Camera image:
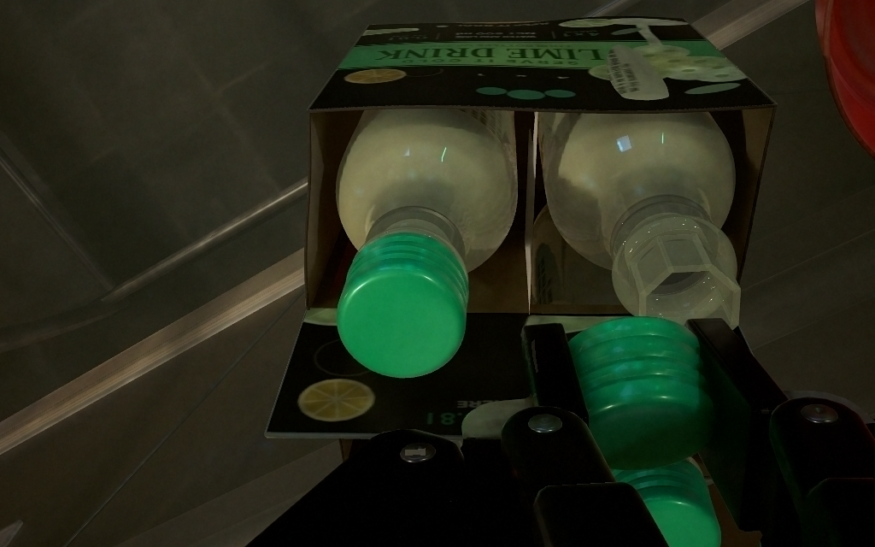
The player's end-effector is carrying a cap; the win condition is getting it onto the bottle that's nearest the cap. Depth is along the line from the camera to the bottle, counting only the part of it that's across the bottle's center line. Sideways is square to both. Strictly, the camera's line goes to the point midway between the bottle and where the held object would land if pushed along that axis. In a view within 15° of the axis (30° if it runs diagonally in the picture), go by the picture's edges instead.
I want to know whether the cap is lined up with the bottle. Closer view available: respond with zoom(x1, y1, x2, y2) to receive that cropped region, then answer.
zoom(410, 137, 820, 547)
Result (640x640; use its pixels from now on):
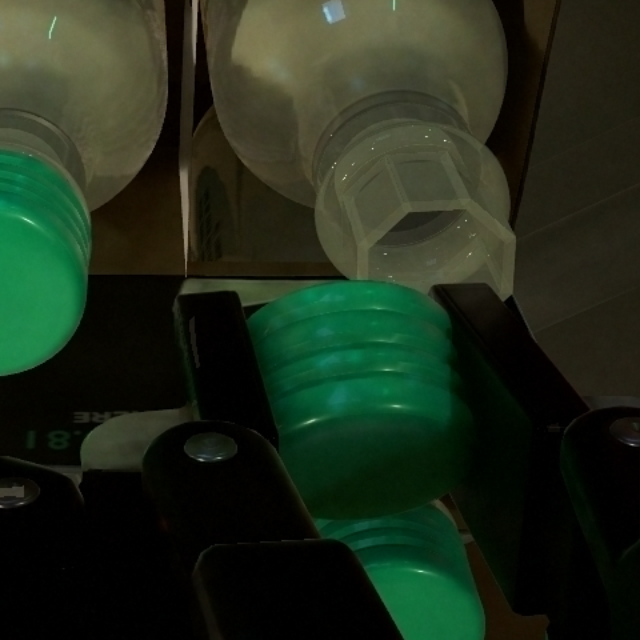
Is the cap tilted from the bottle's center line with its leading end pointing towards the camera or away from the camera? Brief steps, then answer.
Leading end at (340, 339)
10 mm back along its center line: (352, 414)
If it were straight, that would be at (351, 386)
The difference has a component of 31.4 px away from the camera
At about 7.51 px/mm, that's 31.4 / 7.51 = 4.2 mm
Its tail end leans asin(4.2 / 10) = 25° that way, so its leading end points towards the camera
Answer: towards
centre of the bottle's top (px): (435, 269)
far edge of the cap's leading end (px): (365, 392)
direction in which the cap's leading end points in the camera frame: [0.00, -0.78, 0.62]
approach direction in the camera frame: [0.06, -0.44, 0.89]
